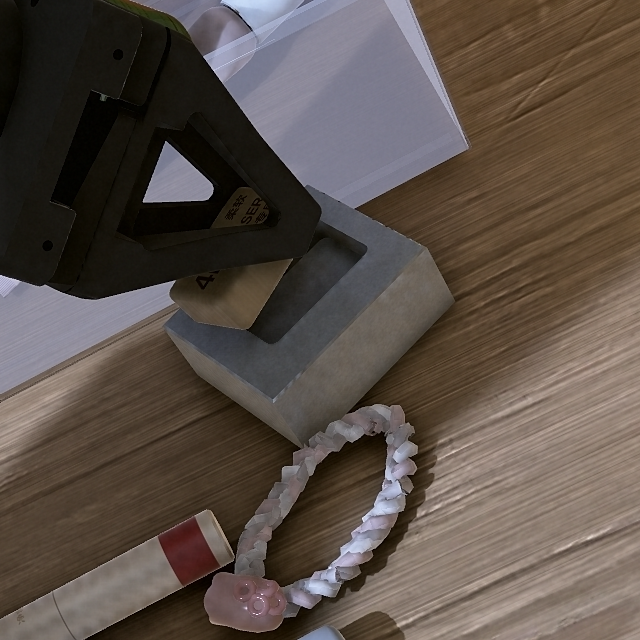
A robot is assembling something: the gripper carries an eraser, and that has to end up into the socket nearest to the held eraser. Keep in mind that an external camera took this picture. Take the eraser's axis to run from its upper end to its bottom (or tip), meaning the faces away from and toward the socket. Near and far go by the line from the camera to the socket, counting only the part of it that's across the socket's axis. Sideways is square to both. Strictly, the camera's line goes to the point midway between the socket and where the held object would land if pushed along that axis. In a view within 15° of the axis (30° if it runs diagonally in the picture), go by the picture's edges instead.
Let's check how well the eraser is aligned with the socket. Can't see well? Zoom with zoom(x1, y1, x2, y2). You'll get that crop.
zoom(120, 90, 460, 430)
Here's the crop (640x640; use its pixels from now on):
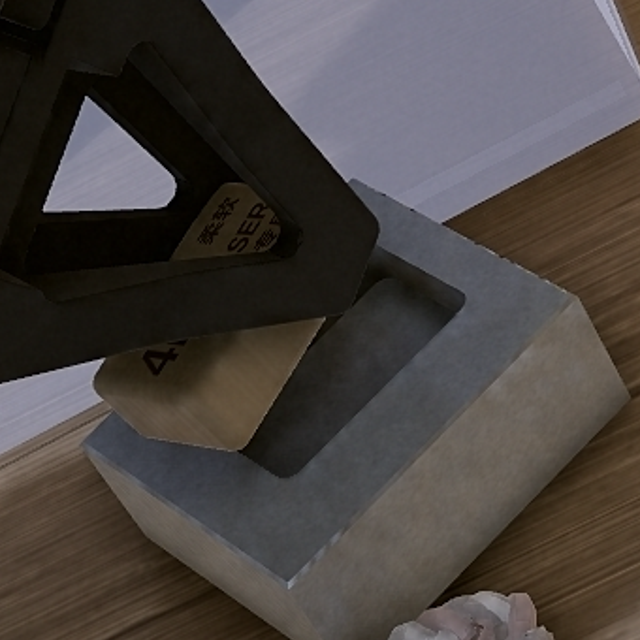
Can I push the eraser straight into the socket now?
No. Swing the eraser's upper end 11 degrees right and 8 degrees to the near side, pivoting on its bottom. Twist it 13 degrees clockwise, as seen from its upper end. Shift the eraser 7.4 mm right and 2.5 mm to the far side. Then slide it straight in.
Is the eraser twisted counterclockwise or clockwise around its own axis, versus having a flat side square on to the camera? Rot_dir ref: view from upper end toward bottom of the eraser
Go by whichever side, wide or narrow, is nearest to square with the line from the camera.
Counterclockwise
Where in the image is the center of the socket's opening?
[327, 357]
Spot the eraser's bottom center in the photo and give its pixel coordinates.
[258, 342]
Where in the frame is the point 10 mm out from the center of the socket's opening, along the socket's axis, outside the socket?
[300, 314]
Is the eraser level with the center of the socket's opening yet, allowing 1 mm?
No
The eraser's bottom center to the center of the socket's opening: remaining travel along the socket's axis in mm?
12.0 mm
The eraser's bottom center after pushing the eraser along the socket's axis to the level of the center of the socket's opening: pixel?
[291, 393]
